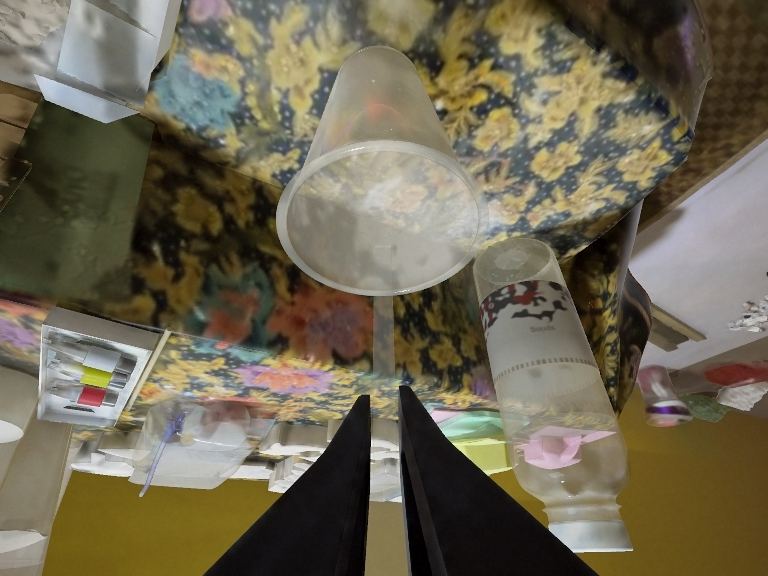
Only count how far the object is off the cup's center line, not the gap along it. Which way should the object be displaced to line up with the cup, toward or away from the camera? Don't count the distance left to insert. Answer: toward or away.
toward
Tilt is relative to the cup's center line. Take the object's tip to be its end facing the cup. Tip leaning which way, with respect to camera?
Toward the camera.
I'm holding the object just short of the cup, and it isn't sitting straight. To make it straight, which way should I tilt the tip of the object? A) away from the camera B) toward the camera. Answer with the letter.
A
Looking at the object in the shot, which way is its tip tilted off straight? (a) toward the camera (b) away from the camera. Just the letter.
a
